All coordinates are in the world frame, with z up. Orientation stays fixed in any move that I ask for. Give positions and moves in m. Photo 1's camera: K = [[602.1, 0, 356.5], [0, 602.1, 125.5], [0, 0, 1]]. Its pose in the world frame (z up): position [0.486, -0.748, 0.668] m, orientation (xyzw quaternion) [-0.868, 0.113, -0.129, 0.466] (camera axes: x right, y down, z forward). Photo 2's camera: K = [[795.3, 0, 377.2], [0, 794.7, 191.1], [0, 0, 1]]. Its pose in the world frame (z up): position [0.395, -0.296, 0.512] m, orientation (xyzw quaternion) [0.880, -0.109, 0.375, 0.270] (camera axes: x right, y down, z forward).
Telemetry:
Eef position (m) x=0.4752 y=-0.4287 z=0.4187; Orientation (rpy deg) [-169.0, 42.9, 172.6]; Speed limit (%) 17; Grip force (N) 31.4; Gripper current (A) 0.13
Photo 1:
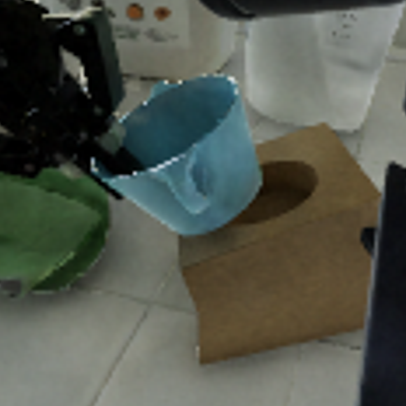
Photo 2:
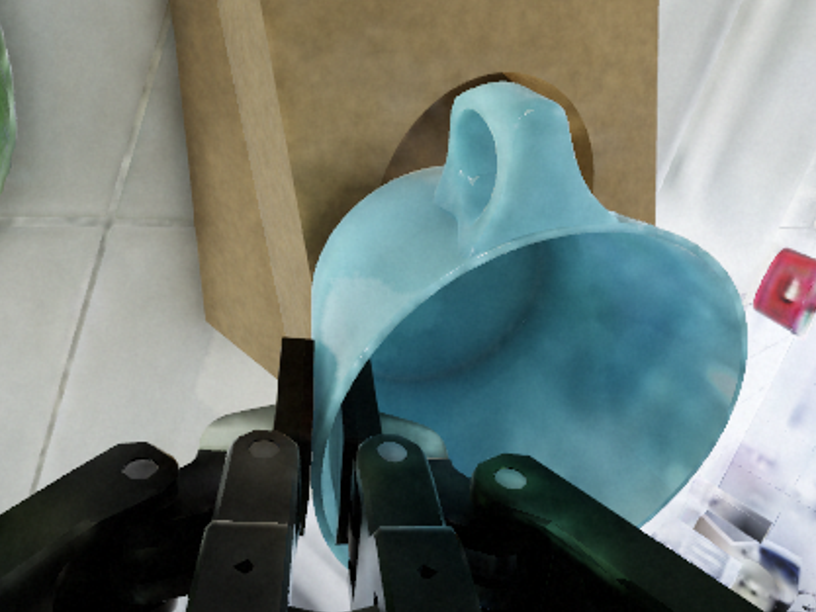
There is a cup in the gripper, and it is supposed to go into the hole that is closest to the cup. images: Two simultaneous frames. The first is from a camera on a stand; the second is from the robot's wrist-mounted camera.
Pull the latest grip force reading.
31.4 N
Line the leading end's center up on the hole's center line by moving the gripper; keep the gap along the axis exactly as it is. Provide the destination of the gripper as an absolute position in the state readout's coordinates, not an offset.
x=0.5032 y=-0.4214 z=0.4250
